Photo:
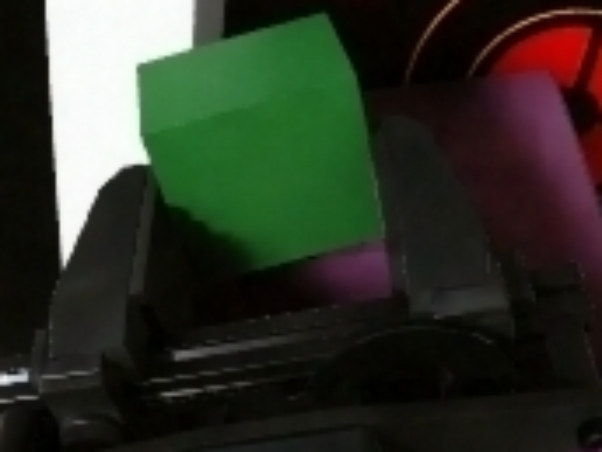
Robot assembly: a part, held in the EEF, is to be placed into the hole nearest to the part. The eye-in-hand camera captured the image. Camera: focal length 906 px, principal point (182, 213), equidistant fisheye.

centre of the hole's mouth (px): (334, 310)
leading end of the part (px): (281, 220)
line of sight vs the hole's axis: 45°
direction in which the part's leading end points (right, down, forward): [0.28, 0.75, 0.60]
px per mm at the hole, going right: 5.2
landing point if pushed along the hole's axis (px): (288, 246)
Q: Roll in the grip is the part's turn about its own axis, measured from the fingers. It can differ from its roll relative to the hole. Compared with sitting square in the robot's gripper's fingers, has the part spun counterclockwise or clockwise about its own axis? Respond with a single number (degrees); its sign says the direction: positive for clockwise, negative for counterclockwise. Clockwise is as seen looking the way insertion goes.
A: -7
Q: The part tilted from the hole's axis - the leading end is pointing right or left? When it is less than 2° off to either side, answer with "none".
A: none
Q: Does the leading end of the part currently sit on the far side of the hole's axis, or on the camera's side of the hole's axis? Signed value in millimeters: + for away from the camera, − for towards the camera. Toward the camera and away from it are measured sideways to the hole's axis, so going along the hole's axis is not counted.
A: 21.5
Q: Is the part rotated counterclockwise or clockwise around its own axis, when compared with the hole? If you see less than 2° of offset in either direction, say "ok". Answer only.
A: counterclockwise
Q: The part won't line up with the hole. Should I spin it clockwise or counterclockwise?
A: Spin it 12° clockwise.
